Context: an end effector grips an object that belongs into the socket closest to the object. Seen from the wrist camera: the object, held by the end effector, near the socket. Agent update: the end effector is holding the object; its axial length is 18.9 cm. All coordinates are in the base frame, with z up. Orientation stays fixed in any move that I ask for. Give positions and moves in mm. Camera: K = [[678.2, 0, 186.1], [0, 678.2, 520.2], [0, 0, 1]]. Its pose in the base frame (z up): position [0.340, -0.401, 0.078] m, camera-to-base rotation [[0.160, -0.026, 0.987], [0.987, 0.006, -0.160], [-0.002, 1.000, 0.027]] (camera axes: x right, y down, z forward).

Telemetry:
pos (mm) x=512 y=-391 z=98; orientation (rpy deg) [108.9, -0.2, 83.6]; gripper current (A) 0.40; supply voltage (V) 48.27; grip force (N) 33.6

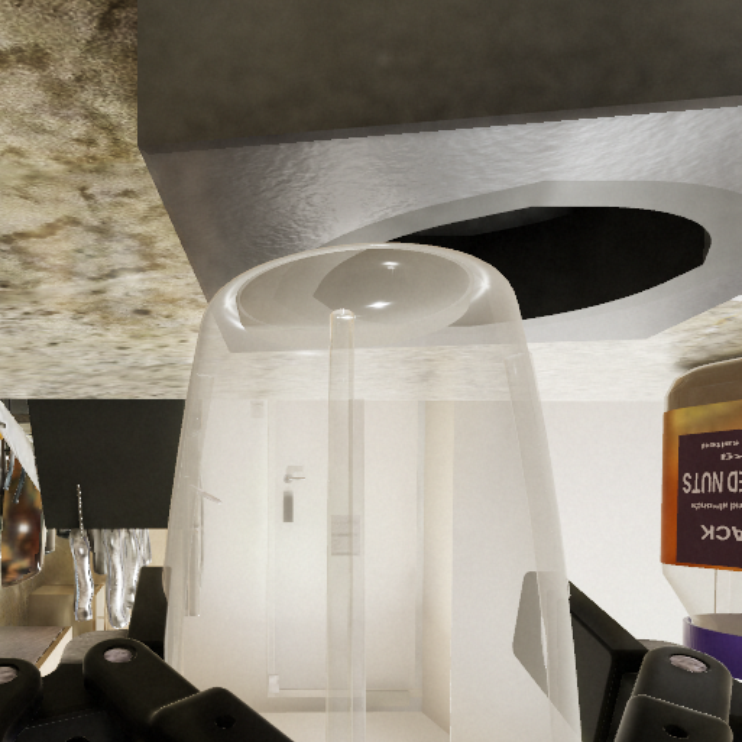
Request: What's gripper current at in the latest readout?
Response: 0.40 A
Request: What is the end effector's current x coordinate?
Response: 512
